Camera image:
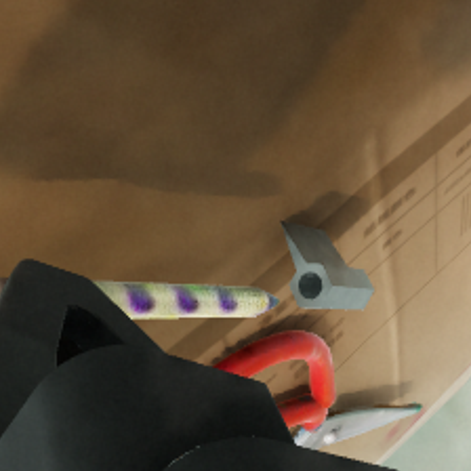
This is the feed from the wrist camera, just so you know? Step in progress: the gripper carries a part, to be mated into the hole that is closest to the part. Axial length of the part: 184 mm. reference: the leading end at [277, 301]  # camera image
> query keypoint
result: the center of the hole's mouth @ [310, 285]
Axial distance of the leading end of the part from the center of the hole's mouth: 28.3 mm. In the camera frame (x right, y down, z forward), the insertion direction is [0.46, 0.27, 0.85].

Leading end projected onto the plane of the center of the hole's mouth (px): [323, 303]

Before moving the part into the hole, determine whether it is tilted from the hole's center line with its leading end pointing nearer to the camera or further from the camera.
Nearer

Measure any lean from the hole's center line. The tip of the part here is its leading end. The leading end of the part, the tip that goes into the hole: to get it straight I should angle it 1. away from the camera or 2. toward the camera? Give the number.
1
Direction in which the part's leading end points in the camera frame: [0.51, 0.24, 0.83]
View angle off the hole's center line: 26.6°
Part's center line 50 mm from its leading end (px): [151, 300]

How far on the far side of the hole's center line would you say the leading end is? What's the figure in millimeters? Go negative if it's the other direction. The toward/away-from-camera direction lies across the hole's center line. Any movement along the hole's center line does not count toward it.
-5

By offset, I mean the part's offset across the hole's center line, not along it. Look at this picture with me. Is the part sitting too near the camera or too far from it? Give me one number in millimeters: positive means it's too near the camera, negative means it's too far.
+5 mm
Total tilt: 3.5°
